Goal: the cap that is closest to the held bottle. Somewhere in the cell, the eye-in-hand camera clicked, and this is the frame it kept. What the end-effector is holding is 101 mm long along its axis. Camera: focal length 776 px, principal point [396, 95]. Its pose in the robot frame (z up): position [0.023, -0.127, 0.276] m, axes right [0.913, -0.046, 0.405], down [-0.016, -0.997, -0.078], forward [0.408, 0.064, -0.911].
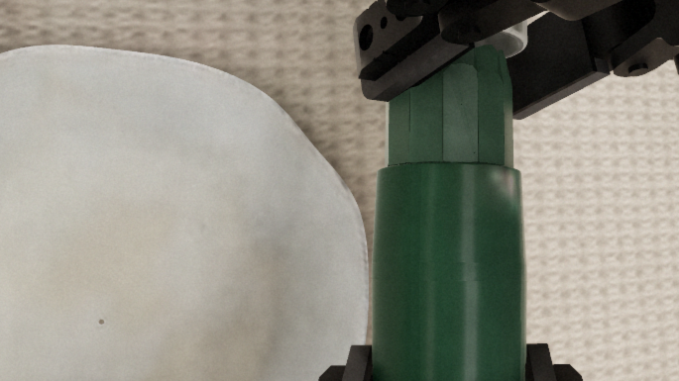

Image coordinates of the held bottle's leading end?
[448, 54]
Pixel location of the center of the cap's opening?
[455, 46]
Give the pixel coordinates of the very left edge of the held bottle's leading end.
[391, 55]
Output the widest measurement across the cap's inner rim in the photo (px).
127
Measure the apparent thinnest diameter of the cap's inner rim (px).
36
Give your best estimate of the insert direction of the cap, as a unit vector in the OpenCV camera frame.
[0.01, -0.98, 0.22]
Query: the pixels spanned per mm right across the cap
3.7
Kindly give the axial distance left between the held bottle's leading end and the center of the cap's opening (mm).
3.5
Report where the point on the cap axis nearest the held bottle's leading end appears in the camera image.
[455, 58]
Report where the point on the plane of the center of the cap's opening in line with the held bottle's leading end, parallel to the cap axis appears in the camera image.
[448, 42]
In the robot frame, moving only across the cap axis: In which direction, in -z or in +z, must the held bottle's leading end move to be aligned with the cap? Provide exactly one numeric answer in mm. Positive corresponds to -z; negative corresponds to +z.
2.6
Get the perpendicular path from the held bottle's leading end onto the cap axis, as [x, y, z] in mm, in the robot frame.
[3.5, -0.7, -2.6]
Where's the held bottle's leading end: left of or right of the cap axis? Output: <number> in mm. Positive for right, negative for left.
-1.9
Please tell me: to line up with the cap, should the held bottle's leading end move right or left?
Right
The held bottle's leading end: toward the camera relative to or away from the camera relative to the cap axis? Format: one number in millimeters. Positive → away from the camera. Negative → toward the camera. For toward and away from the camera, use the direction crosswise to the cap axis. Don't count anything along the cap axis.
-4.0
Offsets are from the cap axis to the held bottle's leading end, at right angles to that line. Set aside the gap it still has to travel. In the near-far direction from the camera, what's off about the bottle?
It's too near the camera.
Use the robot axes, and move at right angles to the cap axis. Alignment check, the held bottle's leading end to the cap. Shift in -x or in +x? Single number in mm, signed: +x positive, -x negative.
3.5
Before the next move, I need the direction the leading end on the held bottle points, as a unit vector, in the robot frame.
[0.12, 0.99, -0.12]
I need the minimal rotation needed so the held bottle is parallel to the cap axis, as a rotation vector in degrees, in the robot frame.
[0, 0, 0]
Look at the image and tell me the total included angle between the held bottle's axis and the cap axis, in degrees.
0.0
